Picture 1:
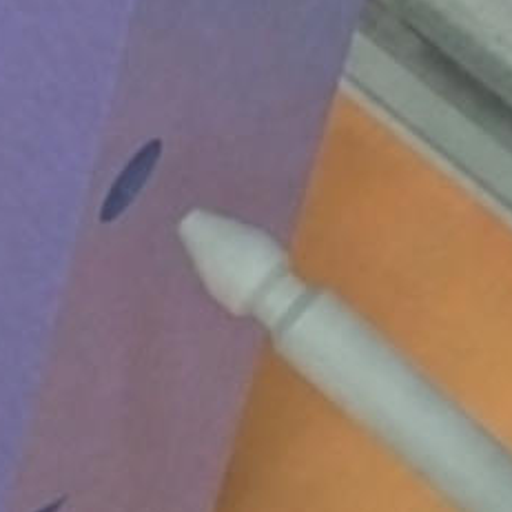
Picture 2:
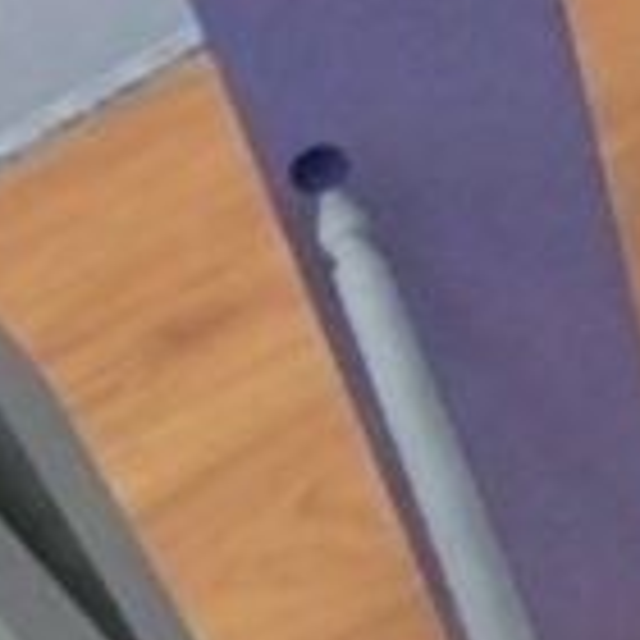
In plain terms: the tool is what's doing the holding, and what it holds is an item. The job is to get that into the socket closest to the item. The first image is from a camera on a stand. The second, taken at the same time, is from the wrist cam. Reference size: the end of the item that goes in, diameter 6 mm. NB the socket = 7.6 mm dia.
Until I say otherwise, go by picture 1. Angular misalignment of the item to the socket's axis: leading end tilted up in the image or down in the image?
up

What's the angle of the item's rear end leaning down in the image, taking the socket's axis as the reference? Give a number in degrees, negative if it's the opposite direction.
+6

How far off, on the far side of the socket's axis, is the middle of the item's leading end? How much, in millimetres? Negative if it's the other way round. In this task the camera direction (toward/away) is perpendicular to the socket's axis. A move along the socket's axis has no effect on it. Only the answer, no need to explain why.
+0.2

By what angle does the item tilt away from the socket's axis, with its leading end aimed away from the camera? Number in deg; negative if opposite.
-9

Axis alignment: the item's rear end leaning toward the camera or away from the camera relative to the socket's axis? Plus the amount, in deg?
away, 9 degrees

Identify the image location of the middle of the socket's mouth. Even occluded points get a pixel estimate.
(131, 180)

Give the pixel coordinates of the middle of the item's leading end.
(184, 216)

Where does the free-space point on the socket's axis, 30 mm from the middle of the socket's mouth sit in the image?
(455, 408)

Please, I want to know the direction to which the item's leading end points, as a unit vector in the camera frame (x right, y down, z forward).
[-0.74, -0.65, 0.16]

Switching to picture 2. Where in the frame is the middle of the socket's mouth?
(319, 169)

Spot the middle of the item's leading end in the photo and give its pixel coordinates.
(330, 194)

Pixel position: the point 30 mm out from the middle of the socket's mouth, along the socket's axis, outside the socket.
(383, 335)

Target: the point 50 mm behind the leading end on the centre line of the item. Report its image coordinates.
(467, 550)

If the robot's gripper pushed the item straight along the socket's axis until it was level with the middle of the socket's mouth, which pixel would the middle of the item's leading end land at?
(321, 169)

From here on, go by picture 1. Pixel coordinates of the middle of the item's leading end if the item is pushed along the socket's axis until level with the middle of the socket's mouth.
(132, 180)
